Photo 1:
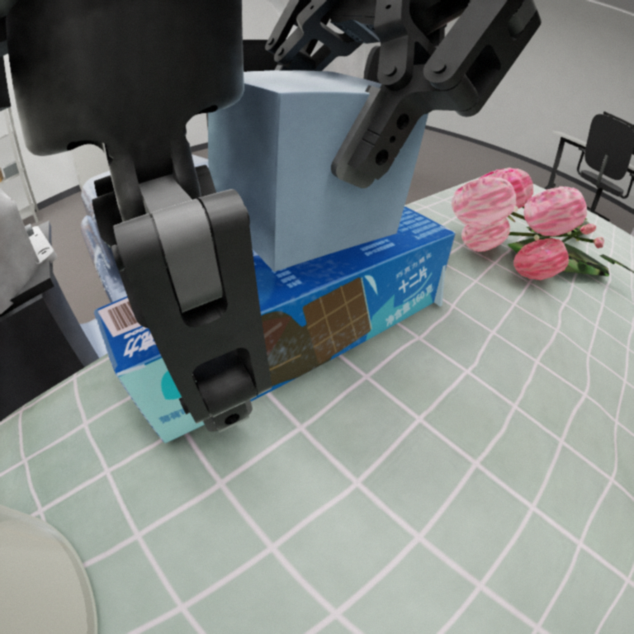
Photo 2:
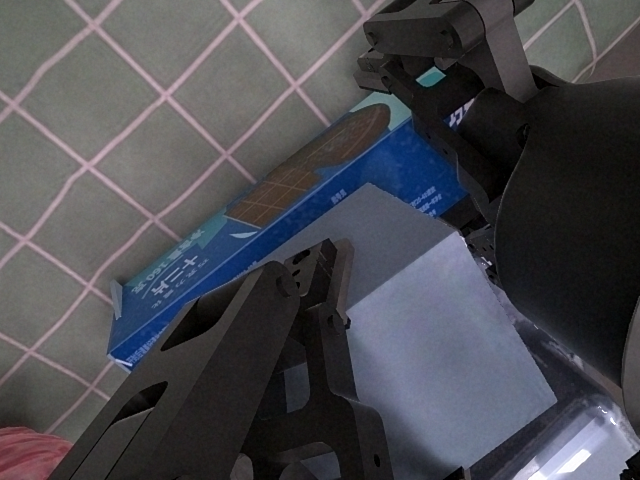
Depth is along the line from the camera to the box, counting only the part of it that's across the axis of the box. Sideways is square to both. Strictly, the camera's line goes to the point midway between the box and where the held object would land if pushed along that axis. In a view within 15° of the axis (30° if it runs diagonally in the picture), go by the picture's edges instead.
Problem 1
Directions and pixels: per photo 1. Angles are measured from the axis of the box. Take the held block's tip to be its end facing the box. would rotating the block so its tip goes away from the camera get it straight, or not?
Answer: no
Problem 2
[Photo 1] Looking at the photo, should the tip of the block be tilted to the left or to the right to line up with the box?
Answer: To the right.
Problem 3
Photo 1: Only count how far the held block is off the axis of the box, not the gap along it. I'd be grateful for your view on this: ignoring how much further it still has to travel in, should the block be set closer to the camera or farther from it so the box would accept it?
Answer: closer
